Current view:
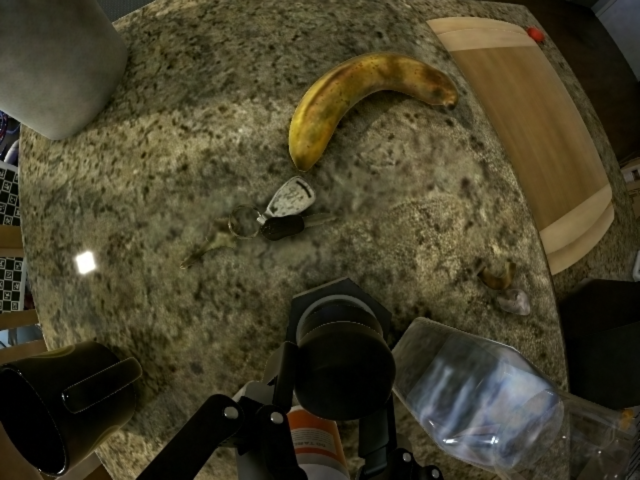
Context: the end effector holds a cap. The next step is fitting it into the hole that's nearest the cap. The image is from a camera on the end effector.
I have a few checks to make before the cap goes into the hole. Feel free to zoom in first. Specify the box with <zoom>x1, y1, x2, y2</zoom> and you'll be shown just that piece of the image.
<zoom>280, 250, 480, 450</zoom>
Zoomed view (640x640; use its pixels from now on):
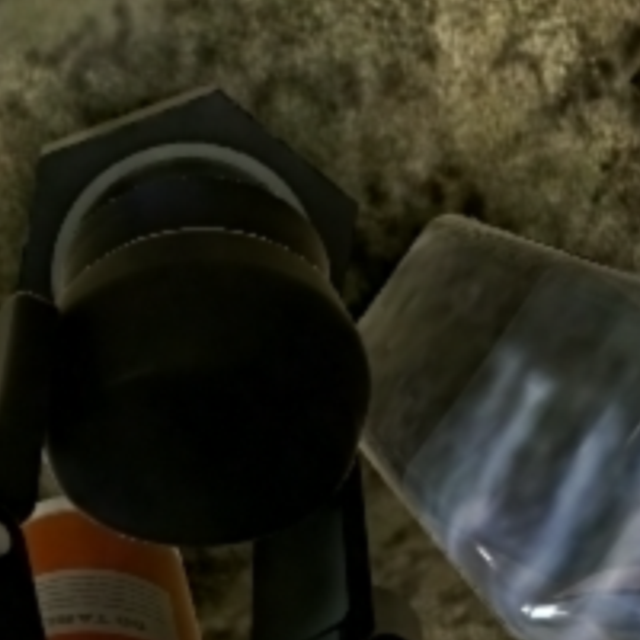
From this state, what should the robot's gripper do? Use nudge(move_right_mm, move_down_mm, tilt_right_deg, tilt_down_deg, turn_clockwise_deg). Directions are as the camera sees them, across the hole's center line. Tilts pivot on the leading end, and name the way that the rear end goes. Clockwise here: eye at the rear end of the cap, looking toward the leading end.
nudge(1.7, 3.6, 5, -26, 0)
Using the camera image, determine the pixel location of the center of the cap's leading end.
(195, 286)
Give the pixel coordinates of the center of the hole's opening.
(187, 275)
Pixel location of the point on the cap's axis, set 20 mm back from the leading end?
(198, 364)
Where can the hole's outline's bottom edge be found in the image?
(186, 388)
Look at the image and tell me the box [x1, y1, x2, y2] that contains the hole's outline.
[66, 157, 304, 388]
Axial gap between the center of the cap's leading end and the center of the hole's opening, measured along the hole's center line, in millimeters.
Hard to tell from nearly end-on: roughly 22 to 43 mm. A look from the side would settle it.
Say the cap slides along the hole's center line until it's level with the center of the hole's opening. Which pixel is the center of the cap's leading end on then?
(178, 258)
